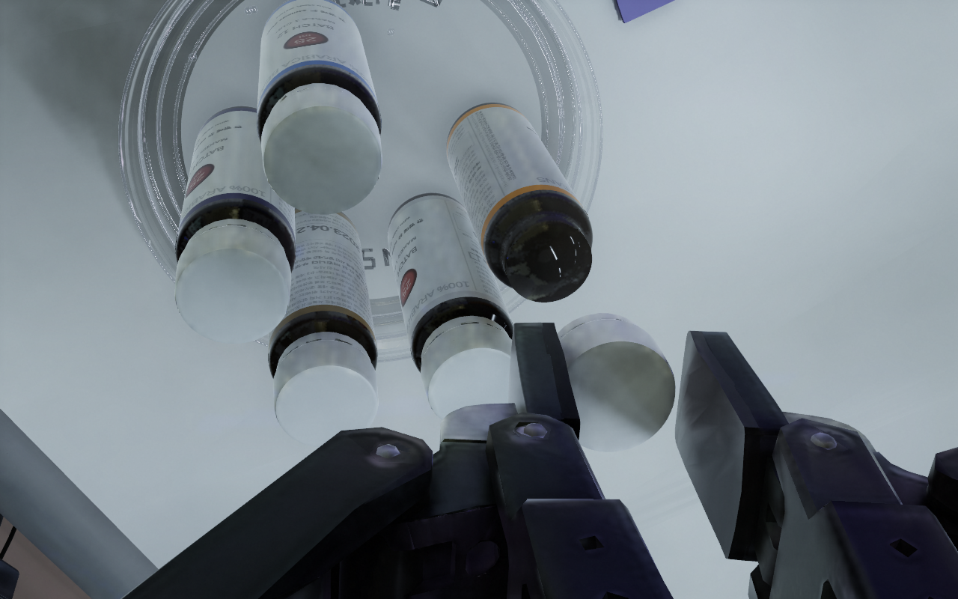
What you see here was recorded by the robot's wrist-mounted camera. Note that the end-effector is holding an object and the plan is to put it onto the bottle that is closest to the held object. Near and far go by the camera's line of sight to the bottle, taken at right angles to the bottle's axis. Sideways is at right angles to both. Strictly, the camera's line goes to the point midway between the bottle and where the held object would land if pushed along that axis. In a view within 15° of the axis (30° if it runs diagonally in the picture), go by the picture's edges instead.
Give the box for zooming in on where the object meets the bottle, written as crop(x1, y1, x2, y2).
crop(420, 140, 700, 420)
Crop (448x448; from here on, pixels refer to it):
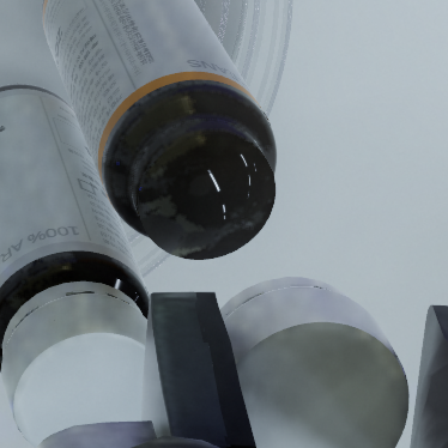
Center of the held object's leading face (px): (284, 360)
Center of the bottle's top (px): (207, 199)
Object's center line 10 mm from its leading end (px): (305, 398)
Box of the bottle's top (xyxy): [138, 136, 275, 259]
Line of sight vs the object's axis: 28°
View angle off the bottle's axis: 32°
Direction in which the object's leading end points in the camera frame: [-0.11, -0.35, 0.93]
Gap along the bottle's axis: 32 mm
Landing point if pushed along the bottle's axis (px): (216, 223)
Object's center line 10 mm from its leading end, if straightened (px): (310, 411)
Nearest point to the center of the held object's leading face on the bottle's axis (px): (275, 334)

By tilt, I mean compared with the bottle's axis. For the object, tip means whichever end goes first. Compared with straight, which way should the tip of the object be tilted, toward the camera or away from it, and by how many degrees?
Toward the camera, 10°

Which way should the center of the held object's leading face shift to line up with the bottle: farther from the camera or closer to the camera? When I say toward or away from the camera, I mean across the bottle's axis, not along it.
Closer

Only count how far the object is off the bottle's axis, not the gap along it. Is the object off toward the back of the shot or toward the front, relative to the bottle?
Toward the back

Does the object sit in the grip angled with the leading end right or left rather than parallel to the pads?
Left
